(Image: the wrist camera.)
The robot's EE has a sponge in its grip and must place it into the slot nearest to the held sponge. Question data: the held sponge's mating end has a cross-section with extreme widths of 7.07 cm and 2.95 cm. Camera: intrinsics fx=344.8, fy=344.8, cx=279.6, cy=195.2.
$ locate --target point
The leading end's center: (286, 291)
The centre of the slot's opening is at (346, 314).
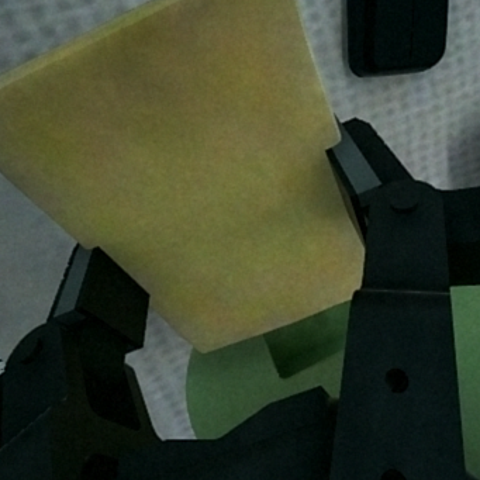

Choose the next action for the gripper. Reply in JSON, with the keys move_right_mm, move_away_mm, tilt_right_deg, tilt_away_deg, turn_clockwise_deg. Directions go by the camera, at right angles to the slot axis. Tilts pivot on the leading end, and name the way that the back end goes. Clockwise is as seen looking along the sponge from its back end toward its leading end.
{"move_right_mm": 20.3, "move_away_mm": 5.8, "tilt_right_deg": 7, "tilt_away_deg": 16, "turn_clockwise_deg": -15}

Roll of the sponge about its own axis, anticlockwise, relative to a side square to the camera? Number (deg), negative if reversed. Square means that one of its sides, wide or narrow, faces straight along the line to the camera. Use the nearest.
-16.2
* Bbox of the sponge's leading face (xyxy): [202, 232, 389, 359]
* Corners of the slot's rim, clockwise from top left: (259, 330), (396, 263), (443, 297), (280, 382)
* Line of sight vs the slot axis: 48.2°
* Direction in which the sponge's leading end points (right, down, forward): [0.36, 0.72, 0.59]
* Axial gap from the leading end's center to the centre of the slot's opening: 24 mm
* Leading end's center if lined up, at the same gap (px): (333, 267)
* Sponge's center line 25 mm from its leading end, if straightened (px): (266, 235)
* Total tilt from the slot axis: 17.0°
